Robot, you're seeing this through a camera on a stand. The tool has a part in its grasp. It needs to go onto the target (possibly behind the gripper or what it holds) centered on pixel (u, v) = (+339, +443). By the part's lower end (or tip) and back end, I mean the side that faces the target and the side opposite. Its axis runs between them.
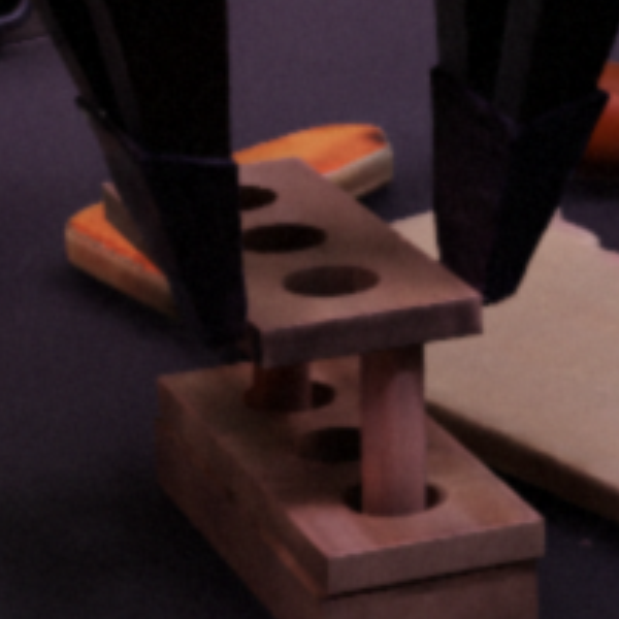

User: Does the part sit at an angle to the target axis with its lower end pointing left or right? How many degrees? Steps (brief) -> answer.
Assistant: Lower end at (282, 273)
10 mm back along its center line: (278, 200)
If it were straight, that would be at (279, 200)
The difference has a component of 0.6 px left
At about 7.7 px/mm, that's 0.6 / 7.7 = 0.1 mm
Its back end leans asin(0.1 / 10) = 1° that way, so its lower end points right
Answer: 1 degree right
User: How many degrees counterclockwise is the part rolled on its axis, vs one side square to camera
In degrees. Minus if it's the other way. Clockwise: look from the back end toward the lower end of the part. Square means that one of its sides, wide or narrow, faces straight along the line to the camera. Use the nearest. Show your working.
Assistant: Across its lower end, its midline runs from (177, 290) to (385, 257)
Square to the camera, that would run from (172, 279) to (391, 267)
So it's rolled about 18° counterclockwise
Answer: 18
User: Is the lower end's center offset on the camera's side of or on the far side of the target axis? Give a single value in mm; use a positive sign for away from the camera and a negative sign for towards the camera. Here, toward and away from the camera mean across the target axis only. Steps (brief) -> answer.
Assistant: Lower end at (282, 273), target at (339, 443)
Gap along the axis ≈ 21.7 mm
Pushed straight on, it lands at (288, 428)
Its miss has a component of 17.1 px away from the camera
Scale that way ≈ 2.76 px/mm
Offset = 17.1 / 2.76 = 6.2 mm
Answer: 6.2
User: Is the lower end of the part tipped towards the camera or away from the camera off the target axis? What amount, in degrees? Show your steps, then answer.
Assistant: If it were straight, the part would be seen about 71° from end-on
It's seen about 72° from end-on
Its back end leans 72 - 71 = 1° away from the camera, so its lower end points towards the camera
Answer: 1 degree towards
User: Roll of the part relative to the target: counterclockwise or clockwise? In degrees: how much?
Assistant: 1 degree clockwise
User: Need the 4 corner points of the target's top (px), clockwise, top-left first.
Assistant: (152, 376), (351, 344), (548, 518), (324, 558)
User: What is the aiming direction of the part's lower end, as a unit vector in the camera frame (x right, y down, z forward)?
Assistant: [0.06, 0.92, 0.39]
